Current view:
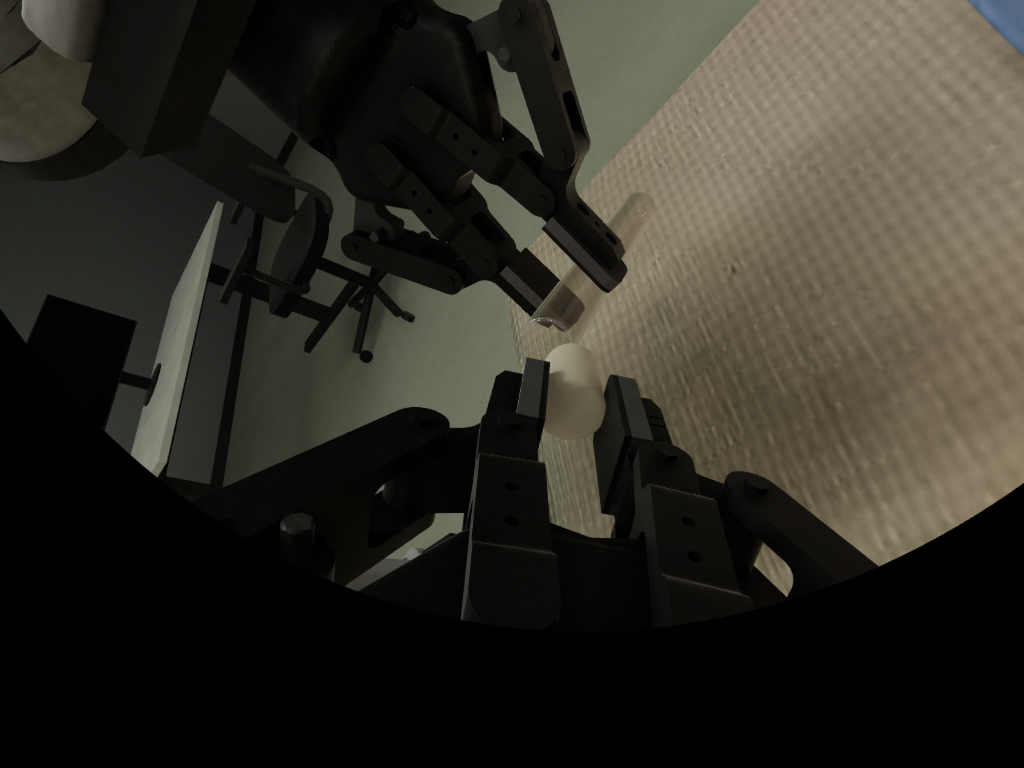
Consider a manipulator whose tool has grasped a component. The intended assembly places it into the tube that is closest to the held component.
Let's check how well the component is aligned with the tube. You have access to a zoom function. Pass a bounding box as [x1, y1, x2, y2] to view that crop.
[490, 270, 690, 470]
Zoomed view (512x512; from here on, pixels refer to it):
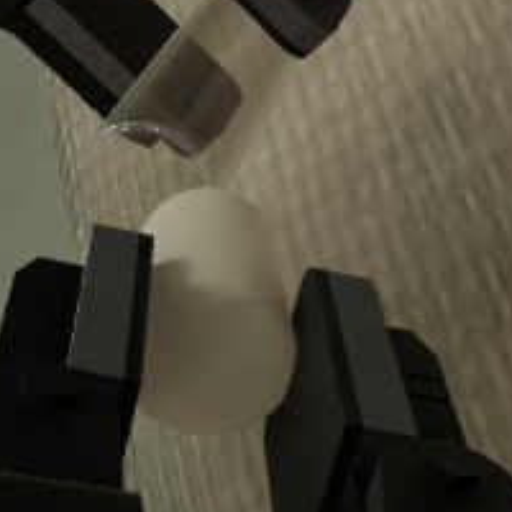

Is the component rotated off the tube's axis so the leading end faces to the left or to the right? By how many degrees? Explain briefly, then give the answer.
Leading end at (205, 245)
30 mm back along its center line: (207, 363)
If it were straight, that would be at (133, 370)
The difference has a component of 71.3 px to the right
At about 9.12 px/mm, that's 71.3 / 9.12 = 7.8 mm
Its rear end leans asin(7.8 / 30) = 15° that way, so its leading end points to the left
Final answer: 15° left

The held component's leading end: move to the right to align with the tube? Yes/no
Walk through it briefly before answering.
Leading end at (205, 245), tube at (141, 191)
Gap along the axis ≈ 18.8 mm
Pushed straight in, it lands at (242, 181)
Its miss has a component of 100.6 px to the right
Scale that way ≈ 7.27 px/mm
Offset = 100.6 / 7.27 = 13.8 mm
Final answer: No

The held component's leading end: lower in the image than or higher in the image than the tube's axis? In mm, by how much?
3.8 mm higher

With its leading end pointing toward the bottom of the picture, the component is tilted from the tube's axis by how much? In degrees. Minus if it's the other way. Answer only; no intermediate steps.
4

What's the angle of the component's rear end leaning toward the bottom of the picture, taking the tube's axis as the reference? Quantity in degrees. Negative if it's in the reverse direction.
-4

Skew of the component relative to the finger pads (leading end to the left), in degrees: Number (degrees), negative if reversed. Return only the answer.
0
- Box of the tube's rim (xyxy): [80, 132, 204, 249]
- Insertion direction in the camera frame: [0.34, -0.47, 0.81]
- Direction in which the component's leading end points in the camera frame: [0.08, -0.44, 0.89]
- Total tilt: 16°
